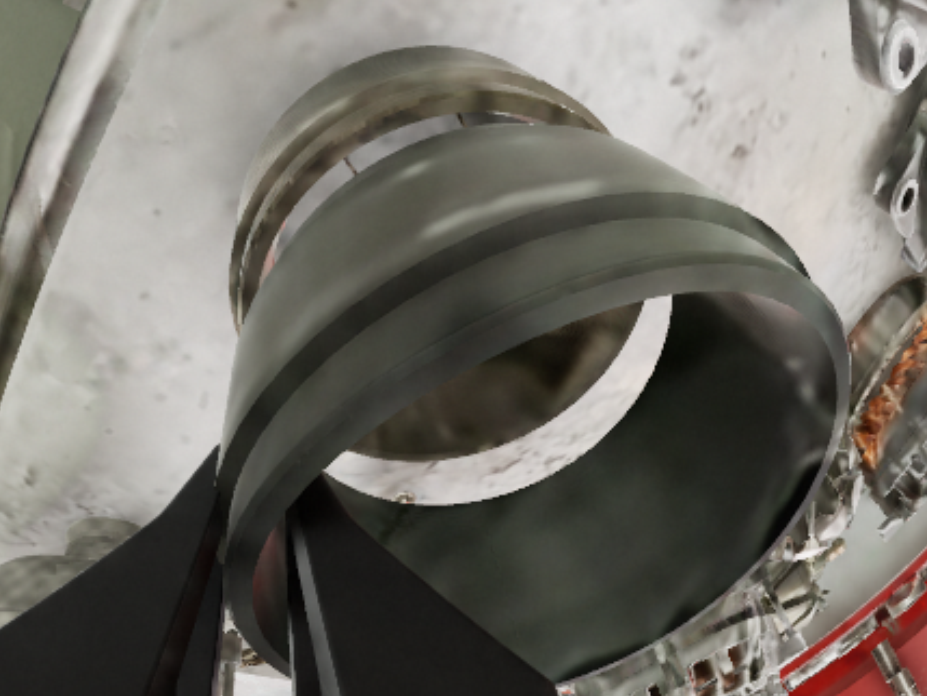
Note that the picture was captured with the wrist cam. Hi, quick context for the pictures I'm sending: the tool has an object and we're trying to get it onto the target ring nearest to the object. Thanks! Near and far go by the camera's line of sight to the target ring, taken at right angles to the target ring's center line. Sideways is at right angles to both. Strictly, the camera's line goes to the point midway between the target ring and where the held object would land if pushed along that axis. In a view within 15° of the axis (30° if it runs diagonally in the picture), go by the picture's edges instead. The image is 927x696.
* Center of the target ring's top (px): (463, 314)
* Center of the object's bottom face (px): (487, 359)
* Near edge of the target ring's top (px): (366, 118)
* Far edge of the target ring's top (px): (517, 442)
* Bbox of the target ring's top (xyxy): [236, 91, 654, 463]
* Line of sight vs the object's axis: 40 deg
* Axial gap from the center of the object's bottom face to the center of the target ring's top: 11 mm
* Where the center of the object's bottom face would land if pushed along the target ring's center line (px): (475, 333)

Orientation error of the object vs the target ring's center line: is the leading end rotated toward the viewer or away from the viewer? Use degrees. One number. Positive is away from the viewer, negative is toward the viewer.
4

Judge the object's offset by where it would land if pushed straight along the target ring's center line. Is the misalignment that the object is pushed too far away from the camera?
Yes

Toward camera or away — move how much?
8 mm toward the camera.
